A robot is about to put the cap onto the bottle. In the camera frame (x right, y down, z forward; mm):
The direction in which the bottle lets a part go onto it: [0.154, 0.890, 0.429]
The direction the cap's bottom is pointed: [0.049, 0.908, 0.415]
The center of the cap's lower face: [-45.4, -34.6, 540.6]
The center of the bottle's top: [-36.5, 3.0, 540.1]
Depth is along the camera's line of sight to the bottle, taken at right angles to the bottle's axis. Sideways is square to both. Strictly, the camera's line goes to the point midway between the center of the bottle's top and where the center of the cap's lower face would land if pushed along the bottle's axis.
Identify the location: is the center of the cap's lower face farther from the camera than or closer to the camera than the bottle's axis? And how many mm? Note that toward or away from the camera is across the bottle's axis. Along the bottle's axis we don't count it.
Farther, 17.1 mm
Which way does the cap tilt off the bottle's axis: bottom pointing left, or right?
Left
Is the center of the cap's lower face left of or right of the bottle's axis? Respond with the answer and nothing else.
Left
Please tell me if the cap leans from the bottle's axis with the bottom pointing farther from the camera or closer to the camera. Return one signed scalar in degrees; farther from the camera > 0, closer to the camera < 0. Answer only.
0
